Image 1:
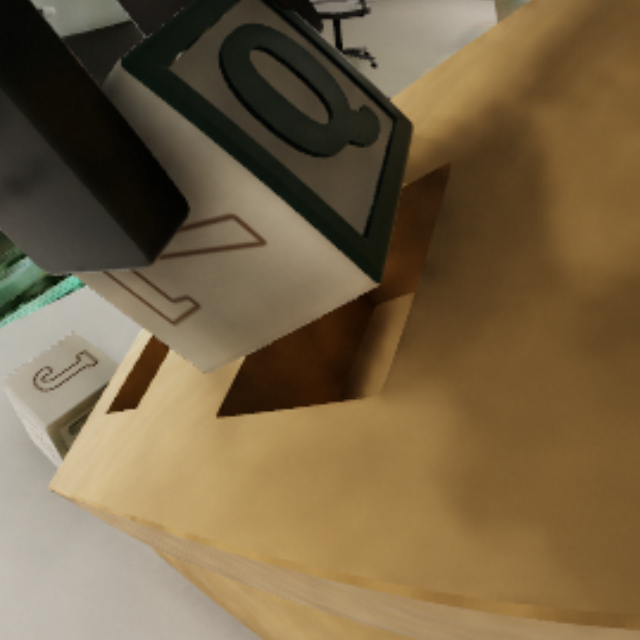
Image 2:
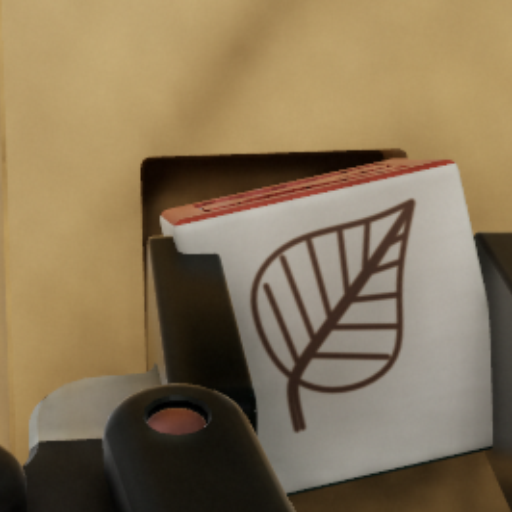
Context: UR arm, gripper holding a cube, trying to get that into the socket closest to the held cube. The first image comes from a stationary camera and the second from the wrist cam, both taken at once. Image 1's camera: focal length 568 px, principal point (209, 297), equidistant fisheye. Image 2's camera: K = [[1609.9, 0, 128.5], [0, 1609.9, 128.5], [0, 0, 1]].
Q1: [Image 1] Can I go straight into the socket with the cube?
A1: Not yet. Turn the cube 10.7 degrees clockwise, as seen from its rear end. Shift the cube 3.4 mm down in the image. Then guide it straight in.
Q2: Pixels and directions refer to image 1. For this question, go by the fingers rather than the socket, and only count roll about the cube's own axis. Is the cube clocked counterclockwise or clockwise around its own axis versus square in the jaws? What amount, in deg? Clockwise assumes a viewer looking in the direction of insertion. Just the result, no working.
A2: Counterclockwise, 11.4 degrees
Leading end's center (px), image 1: (316, 250)
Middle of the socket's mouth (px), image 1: (329, 297)
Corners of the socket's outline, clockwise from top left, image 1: (301, 243), (453, 159), (379, 395), (213, 419)
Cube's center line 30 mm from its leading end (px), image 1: (125, 91)
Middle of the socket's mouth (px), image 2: (277, 286)
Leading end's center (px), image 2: (306, 305)
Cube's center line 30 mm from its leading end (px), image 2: (346, 333)
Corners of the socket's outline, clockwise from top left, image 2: (139, 157), (407, 148), (417, 416), (148, 425)
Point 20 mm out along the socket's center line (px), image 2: (295, 300)
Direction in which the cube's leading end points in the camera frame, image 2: [-0.03, 0.01, 1.00]
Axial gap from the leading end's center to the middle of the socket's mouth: 5.4 mm
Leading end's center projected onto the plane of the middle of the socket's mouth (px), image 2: (301, 301)
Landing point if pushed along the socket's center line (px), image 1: (346, 276)
